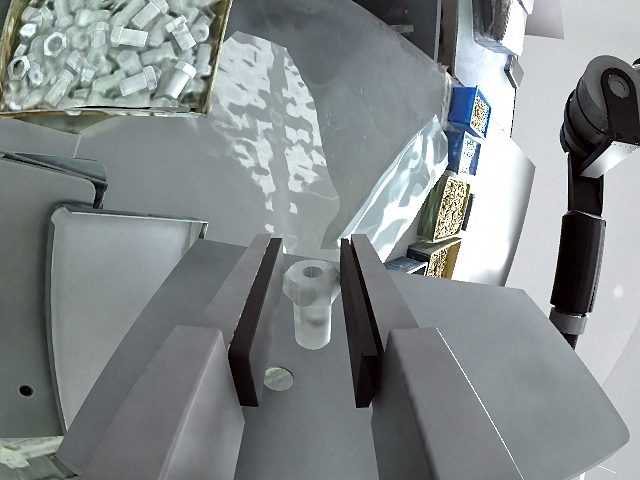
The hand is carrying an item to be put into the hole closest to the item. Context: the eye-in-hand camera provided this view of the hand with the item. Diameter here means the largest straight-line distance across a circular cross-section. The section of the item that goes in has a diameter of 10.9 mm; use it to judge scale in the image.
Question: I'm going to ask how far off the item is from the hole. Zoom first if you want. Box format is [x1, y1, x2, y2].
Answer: [220, 240, 410, 430]
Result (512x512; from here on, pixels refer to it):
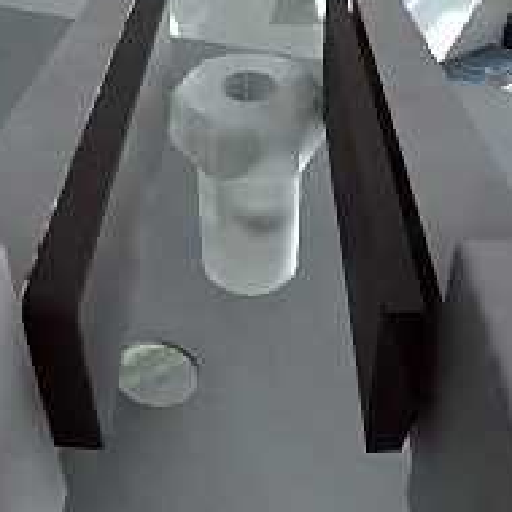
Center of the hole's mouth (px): [156, 372]
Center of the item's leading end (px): [250, 265]
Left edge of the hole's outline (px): [113, 362]
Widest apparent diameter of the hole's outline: 87 px
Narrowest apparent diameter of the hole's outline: 66 px
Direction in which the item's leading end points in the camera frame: [-0.01, 0.90, 0.44]
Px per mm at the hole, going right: 7.7
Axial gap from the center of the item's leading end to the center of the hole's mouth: 20 mm
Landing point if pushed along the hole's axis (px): [224, 368]
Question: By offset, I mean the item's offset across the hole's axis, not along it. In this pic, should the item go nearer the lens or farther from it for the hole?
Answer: Nearer
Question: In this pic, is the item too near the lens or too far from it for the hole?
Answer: Too far
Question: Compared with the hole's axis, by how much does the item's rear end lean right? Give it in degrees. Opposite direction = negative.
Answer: -10
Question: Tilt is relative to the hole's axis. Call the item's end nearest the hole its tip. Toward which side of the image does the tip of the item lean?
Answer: Right
